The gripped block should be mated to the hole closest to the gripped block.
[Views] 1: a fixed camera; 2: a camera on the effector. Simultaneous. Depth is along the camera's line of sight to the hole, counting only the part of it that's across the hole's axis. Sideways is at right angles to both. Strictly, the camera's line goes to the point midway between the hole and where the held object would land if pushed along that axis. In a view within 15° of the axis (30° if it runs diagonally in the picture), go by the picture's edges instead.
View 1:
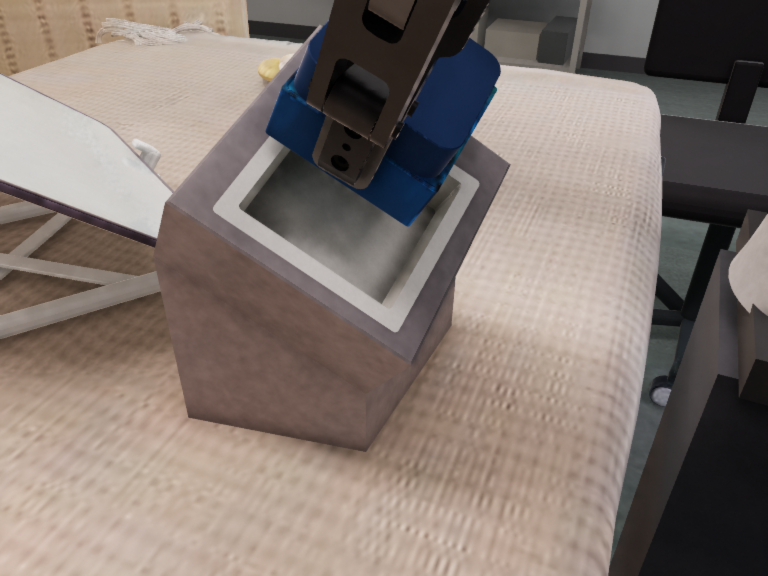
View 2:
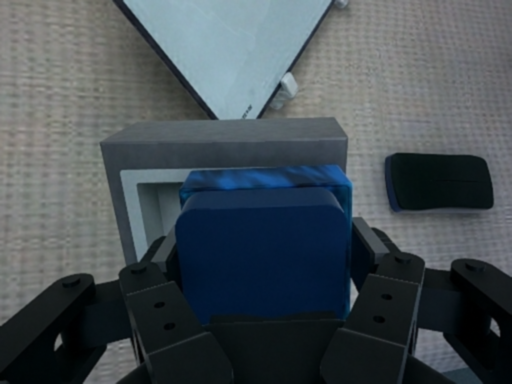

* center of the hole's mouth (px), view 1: [359, 194]
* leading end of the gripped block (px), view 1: [374, 128]
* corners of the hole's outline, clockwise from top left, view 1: [328, 88], [461, 184], [393, 312], [236, 206]
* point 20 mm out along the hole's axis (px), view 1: [379, 167]
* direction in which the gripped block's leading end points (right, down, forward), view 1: [-0.38, 0.44, 0.81]
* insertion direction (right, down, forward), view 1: [-0.39, 0.36, 0.85]
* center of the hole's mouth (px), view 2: [215, 244]
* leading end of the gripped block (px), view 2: [268, 233]
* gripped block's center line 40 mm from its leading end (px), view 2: [272, 284]
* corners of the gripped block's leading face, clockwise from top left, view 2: [189, 169], [344, 163], [337, 289], [202, 293]
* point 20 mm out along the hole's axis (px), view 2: [207, 268]
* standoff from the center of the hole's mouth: 5.2 mm
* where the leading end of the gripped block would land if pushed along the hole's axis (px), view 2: [269, 228]
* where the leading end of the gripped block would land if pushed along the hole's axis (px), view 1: [370, 136]
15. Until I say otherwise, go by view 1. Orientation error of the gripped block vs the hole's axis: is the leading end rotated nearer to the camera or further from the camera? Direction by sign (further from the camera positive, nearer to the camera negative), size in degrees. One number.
-4
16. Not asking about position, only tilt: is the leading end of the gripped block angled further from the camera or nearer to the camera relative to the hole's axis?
nearer
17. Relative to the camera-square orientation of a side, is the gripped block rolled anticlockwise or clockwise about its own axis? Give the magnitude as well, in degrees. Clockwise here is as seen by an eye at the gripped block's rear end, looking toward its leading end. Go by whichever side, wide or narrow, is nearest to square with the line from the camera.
clockwise, 3°
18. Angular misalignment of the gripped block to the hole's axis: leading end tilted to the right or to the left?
right
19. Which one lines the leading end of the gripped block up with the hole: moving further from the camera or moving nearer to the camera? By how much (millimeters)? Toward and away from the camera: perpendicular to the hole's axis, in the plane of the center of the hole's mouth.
nearer, 26.8 mm
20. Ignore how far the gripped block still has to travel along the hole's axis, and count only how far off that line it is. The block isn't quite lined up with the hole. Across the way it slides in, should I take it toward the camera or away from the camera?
toward
